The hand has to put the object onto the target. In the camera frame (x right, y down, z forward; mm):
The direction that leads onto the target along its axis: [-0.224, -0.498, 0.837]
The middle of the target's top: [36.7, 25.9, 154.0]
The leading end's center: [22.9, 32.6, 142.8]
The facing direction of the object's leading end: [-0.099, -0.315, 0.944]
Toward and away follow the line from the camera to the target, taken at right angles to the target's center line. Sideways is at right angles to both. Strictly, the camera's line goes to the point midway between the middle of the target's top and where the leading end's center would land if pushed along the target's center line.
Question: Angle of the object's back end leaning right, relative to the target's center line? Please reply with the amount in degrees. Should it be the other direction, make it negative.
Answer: 0
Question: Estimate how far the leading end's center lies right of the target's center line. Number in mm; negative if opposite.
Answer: -14.4
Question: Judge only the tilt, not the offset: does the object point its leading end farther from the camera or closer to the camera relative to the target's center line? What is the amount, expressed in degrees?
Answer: farther, 14 deg
